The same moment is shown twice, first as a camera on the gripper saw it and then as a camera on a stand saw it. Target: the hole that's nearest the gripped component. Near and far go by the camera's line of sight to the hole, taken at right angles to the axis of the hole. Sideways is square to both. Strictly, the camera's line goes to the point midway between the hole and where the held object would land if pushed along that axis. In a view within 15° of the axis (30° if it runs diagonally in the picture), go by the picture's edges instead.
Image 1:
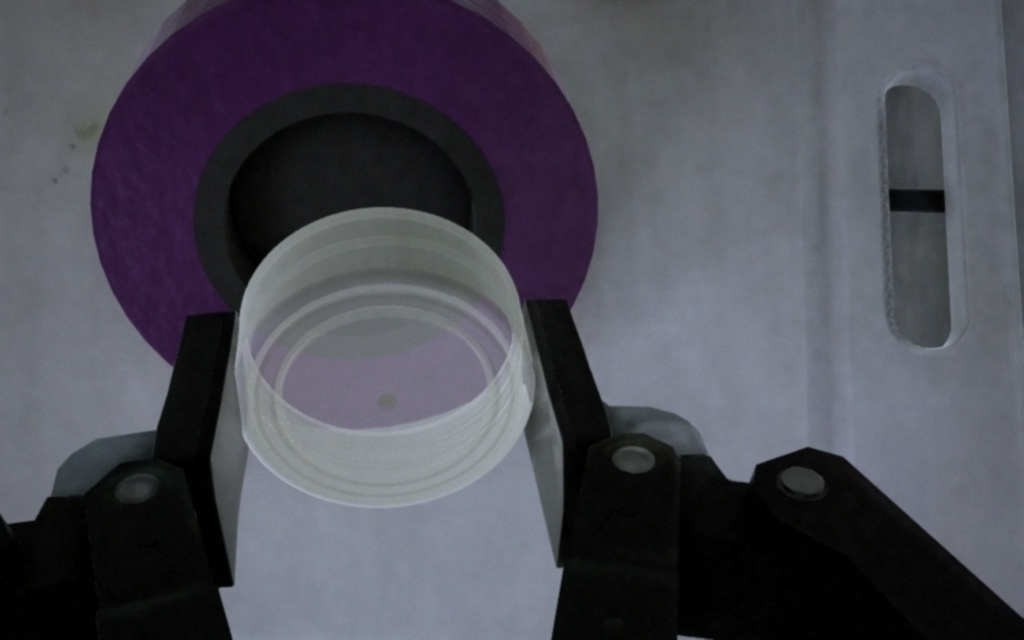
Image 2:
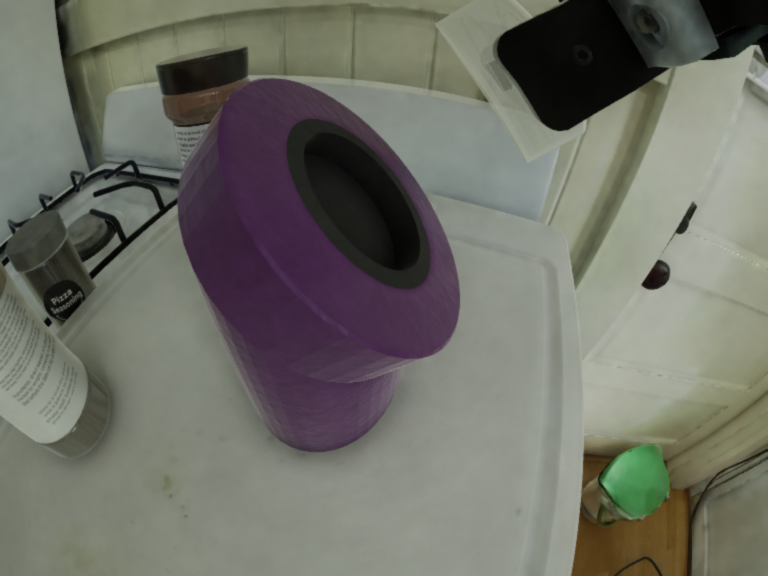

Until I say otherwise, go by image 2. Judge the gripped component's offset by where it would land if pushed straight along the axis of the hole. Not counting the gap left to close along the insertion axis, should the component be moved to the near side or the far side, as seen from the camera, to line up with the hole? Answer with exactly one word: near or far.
near
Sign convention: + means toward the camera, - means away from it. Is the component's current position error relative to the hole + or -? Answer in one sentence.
The error is -.
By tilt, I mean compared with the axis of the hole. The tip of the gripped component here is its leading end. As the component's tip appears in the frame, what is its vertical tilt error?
Tip tilted up
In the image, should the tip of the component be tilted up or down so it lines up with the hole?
down
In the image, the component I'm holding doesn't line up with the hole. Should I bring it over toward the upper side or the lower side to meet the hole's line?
lower
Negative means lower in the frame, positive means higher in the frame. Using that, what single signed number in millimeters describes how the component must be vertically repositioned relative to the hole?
-5.1 mm
